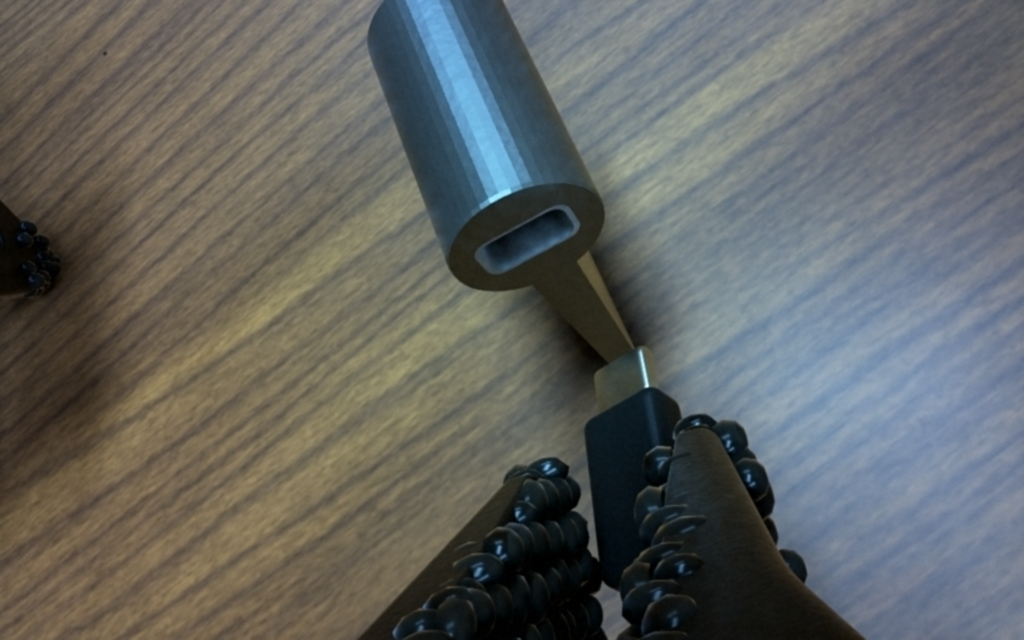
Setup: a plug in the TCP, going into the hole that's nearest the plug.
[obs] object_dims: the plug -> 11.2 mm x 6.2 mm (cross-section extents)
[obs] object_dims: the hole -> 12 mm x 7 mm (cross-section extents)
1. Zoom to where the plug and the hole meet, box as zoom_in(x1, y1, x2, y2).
zoom_in(270, 110, 760, 600)
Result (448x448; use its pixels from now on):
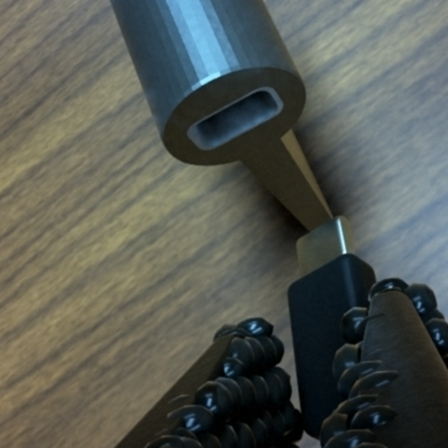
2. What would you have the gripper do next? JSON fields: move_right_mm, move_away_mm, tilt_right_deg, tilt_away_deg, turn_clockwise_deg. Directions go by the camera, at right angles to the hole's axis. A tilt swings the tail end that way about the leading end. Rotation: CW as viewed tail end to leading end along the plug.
{"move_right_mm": -4.6, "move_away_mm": -5.8, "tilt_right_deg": 12, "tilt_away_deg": 14, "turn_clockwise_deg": 18}
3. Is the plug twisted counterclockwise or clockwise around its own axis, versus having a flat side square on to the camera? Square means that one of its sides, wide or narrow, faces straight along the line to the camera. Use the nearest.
counterclockwise
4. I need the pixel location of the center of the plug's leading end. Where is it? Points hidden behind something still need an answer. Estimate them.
(321,228)
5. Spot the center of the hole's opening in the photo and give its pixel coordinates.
(235,119)
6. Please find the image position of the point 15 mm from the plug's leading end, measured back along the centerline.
(336,322)
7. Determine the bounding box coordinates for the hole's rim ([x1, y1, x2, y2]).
[188, 86, 281, 150]
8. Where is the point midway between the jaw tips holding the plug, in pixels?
(327,359)
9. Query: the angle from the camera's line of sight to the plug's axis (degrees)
51 degrees
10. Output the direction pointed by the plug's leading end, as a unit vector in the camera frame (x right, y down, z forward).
[-0.05, -0.74, 0.67]
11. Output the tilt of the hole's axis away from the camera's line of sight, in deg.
56 degrees
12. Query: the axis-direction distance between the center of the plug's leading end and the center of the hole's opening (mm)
17.8 mm
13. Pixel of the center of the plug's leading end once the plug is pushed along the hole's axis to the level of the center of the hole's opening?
(274,126)
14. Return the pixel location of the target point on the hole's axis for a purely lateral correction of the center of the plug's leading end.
(281,225)
